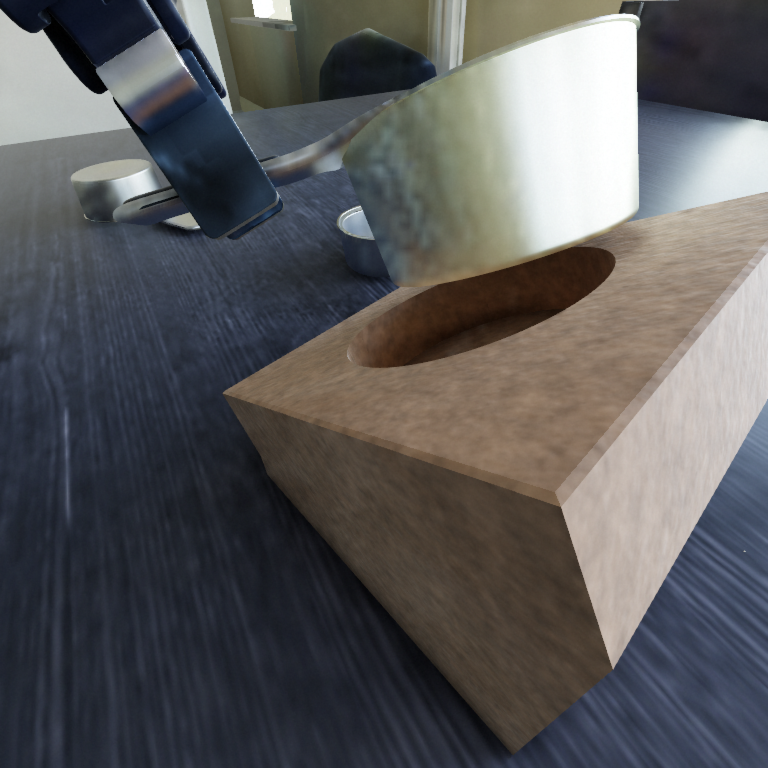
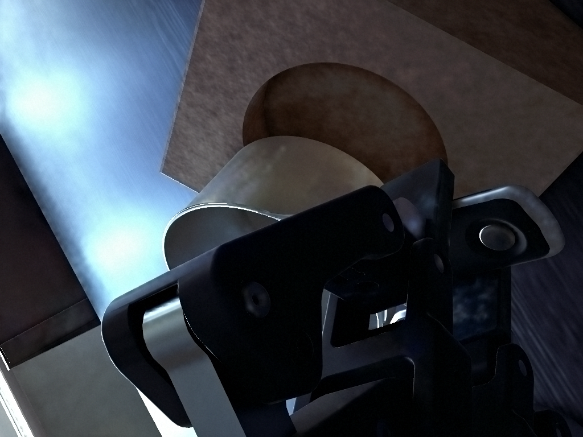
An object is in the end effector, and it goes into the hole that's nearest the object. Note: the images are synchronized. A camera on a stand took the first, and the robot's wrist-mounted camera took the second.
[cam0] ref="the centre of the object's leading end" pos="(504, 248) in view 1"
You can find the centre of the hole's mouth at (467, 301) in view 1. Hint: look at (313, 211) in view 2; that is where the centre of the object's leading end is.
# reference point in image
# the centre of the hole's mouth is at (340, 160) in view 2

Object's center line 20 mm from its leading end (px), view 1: (490, 186)
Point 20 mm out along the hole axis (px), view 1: (446, 239)
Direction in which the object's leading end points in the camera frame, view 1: [0.31, 0.89, 0.33]
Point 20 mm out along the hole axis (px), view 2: (323, 191)
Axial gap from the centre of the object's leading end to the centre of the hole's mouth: 8 mm
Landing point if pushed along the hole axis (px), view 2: (319, 199)
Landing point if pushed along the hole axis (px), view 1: (511, 271)
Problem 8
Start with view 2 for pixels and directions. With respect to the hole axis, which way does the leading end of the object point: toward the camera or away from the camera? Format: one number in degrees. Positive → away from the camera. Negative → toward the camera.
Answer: -5
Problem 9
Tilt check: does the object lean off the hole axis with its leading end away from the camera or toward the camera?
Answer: Toward
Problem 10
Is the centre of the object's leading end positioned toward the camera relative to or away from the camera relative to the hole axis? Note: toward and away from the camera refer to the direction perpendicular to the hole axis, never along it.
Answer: Away
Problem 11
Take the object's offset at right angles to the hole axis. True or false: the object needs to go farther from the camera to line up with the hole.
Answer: False
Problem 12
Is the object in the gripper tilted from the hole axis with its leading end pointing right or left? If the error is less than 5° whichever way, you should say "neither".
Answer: neither
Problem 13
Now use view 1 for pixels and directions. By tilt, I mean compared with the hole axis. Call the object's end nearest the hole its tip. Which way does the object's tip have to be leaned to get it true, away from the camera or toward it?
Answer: Away
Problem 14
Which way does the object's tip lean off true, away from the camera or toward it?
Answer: Toward
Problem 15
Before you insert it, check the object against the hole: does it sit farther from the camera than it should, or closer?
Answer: Farther
